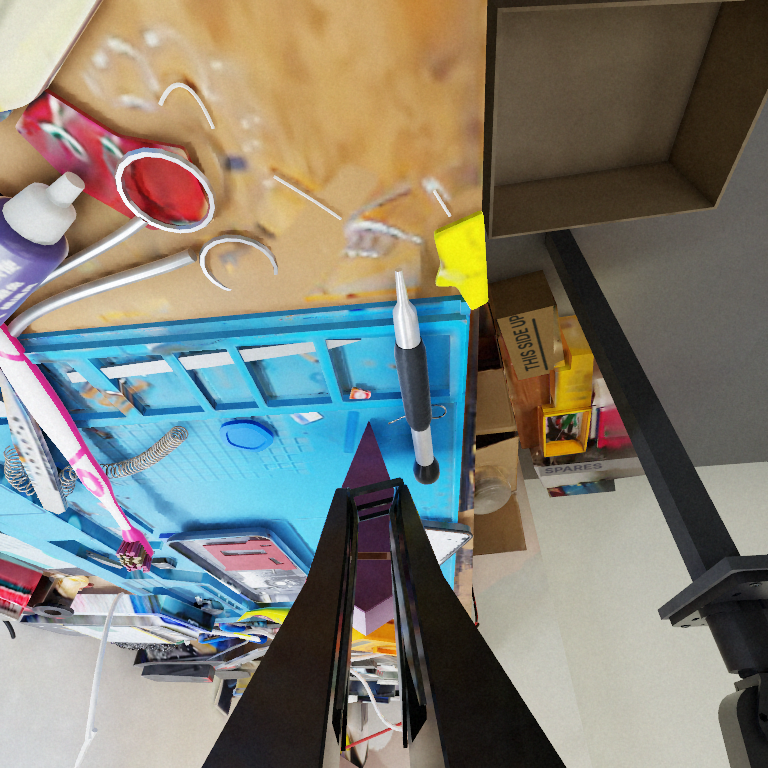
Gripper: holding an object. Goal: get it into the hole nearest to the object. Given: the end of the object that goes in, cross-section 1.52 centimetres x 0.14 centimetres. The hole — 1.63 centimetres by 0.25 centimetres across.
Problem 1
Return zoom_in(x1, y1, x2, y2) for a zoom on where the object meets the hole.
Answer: zoom_in(300, 440, 450, 590)
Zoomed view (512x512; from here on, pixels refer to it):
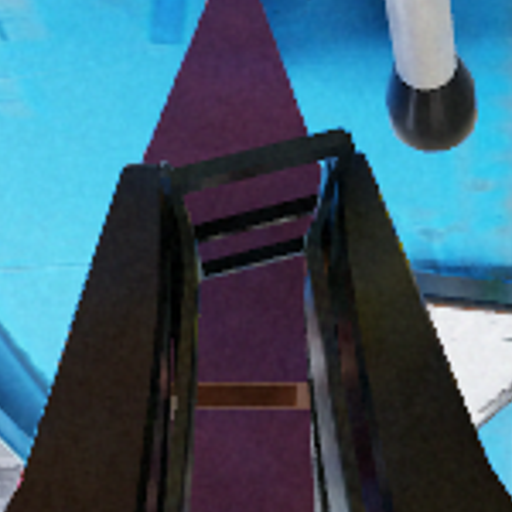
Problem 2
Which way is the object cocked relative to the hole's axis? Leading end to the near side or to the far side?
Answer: far side
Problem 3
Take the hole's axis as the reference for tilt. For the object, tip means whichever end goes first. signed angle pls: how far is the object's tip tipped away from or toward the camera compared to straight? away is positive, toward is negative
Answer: +9°
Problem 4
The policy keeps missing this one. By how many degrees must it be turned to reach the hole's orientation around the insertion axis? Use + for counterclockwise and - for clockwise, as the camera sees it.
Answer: -15°
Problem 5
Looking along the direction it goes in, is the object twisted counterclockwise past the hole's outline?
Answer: Yes.
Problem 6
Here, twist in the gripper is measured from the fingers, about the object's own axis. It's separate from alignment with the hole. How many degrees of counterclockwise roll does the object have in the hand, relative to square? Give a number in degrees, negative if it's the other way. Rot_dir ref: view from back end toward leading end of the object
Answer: +14
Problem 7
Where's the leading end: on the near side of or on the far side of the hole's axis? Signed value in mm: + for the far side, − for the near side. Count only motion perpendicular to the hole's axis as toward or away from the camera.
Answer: +2
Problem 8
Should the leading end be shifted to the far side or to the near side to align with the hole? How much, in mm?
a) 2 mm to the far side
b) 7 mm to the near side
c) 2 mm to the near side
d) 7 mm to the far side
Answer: c
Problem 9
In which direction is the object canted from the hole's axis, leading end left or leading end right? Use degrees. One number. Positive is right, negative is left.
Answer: 0
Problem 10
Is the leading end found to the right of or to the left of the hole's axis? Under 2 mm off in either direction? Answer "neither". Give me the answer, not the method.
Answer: right
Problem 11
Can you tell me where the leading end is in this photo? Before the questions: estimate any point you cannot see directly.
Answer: [258, 258]
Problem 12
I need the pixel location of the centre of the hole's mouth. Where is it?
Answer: [225, 395]
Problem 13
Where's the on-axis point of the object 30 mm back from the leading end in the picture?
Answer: [260, 166]
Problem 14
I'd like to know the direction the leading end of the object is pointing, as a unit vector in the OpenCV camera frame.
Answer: [-0.02, 0.51, 0.86]
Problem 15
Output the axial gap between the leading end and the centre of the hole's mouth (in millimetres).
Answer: 32 mm
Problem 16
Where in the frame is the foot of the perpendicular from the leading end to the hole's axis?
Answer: [222, 283]
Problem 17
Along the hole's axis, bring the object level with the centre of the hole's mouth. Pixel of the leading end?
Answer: [256, 372]
